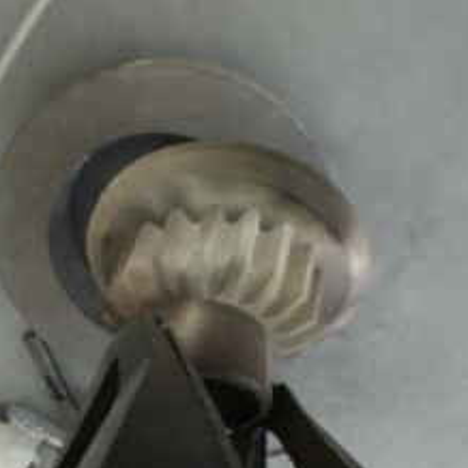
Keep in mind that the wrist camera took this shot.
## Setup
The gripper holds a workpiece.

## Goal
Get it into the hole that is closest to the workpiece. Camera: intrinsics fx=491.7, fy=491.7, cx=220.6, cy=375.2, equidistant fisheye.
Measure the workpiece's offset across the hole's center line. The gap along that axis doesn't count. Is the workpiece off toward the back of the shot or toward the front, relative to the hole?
Toward the front
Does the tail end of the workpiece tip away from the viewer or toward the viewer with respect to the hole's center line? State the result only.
away
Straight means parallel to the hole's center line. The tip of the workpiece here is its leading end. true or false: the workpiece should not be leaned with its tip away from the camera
false
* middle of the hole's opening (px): (156, 249)
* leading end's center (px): (227, 260)
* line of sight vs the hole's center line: 26.0°
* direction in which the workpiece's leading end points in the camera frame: [0.14, -0.85, 0.50]
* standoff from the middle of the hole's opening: 33.5 mm
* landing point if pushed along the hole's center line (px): (228, 218)
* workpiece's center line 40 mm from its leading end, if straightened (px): (224, 343)
